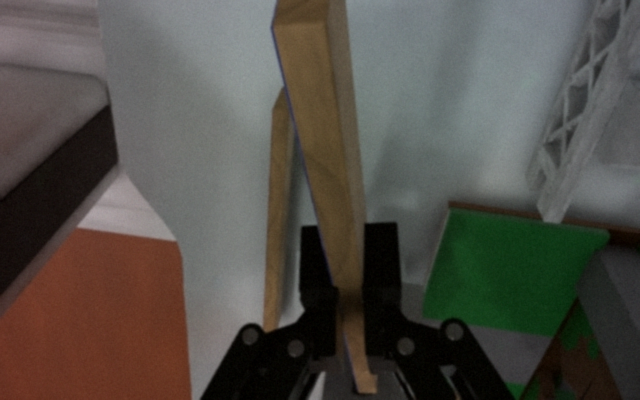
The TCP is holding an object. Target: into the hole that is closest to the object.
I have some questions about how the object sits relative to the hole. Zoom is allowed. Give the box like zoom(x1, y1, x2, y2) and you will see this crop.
zoom(320, 190, 530, 400)
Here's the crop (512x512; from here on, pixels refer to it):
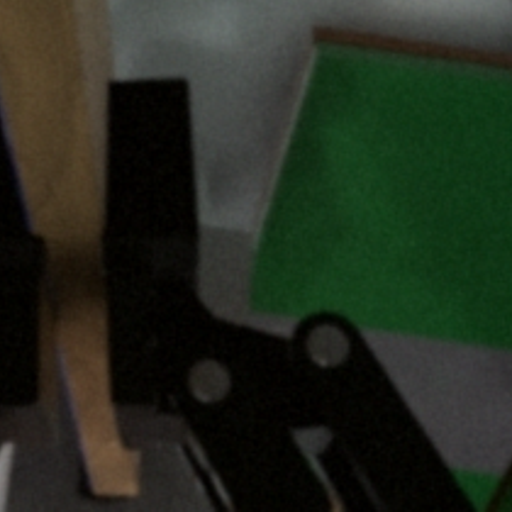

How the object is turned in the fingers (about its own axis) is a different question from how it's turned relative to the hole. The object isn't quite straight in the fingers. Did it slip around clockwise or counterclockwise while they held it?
It slipped around clockwise, 2.8 degrees.

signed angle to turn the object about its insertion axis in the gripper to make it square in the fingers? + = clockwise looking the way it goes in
-2.8°

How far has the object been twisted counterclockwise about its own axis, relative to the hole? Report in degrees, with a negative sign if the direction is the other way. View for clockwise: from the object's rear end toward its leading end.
4.6

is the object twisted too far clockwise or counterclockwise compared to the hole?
counterclockwise

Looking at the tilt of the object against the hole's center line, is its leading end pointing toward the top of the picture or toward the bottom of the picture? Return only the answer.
Down

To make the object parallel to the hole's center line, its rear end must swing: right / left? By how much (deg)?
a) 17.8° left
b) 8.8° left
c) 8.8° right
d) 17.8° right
c

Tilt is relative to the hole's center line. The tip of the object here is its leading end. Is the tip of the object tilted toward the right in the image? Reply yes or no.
yes

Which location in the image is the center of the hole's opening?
(110, 417)

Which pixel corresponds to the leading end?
(117, 413)

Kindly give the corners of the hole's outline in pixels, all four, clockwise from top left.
(94, 334), (142, 342), (126, 505), (76, 497)

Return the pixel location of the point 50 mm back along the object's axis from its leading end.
(94, 270)

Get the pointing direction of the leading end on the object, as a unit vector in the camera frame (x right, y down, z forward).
[0.13, 0.59, 0.80]

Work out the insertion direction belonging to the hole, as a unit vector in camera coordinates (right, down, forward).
[-0.02, 0.38, 0.93]

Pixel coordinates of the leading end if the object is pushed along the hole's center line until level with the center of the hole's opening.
(109, 418)

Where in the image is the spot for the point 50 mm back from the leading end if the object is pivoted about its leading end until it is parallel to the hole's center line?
(166, 377)

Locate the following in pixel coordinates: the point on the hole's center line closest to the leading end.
(117, 412)

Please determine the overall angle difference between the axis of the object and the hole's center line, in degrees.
17.0°
